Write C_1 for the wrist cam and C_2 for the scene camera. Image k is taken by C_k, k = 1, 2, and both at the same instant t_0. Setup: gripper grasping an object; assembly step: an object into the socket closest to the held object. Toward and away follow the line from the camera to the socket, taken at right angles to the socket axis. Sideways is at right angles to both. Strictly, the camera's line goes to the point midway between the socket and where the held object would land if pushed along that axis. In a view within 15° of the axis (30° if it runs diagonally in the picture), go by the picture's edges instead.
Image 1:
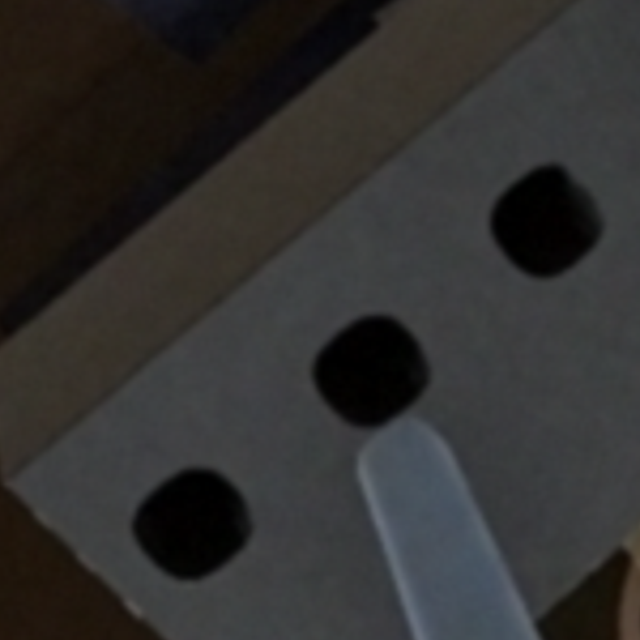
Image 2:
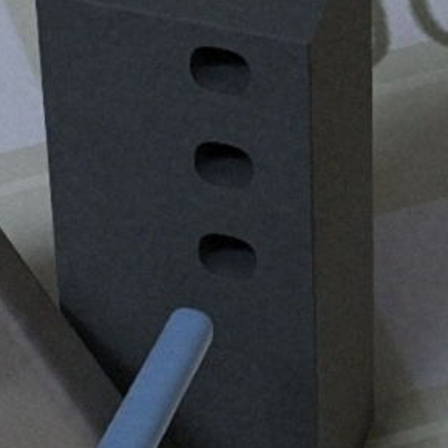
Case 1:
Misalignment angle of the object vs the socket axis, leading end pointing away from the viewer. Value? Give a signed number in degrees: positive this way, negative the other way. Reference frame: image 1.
-3.4

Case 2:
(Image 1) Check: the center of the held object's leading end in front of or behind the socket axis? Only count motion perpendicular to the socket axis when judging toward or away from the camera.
In front

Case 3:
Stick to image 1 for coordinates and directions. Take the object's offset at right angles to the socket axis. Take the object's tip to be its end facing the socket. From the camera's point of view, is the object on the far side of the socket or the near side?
The near side

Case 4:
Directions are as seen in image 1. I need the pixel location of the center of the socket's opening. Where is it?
(372, 371)

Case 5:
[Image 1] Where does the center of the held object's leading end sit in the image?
(401, 454)

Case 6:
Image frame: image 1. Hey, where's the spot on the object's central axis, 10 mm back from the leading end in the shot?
(433, 531)

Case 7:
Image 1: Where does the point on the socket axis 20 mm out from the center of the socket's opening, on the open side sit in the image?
(436, 476)

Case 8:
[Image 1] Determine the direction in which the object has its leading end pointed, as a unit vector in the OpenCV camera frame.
[-0.31, -0.35, 0.89]

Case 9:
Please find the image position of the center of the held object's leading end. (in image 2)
(195, 320)

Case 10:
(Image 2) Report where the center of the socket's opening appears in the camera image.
(224, 165)

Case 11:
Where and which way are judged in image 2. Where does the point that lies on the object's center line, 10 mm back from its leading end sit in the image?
(163, 379)

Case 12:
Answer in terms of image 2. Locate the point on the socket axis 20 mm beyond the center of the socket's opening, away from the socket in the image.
(170, 288)

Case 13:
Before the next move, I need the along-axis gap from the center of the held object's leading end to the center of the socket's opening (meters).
0.024

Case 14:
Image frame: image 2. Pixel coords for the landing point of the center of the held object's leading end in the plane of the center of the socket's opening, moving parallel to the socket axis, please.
(258, 170)

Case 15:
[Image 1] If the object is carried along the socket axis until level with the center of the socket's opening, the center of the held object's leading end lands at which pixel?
(328, 330)
